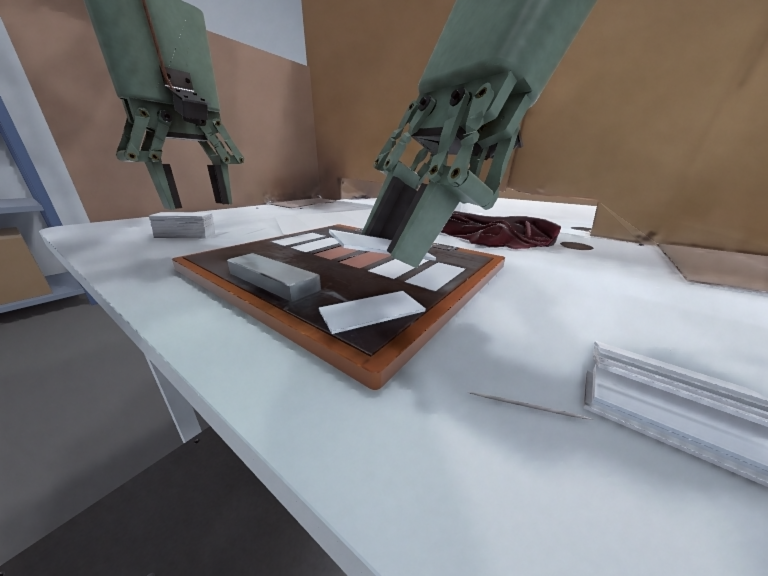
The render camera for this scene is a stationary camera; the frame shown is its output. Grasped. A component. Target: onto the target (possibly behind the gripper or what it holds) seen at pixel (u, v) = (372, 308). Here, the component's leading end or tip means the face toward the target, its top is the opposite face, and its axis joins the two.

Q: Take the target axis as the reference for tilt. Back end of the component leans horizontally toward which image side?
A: Right
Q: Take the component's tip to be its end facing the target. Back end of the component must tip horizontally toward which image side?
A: Left
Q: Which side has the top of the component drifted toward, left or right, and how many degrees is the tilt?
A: Right, 14°
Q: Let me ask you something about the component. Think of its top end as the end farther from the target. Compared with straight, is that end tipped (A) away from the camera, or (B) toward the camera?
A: A
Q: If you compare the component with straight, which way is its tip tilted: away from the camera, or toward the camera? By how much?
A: Toward the camera, 3 degrees
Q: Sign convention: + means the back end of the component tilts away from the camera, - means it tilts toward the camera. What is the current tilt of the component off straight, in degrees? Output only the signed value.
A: +3
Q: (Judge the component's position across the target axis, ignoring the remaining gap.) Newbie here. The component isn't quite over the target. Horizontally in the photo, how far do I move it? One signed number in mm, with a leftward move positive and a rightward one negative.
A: +8 mm
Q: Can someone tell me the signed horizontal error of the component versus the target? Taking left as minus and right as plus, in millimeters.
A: +8 mm
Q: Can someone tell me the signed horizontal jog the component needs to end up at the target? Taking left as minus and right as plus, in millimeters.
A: -8 mm
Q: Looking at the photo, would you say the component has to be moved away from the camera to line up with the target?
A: No
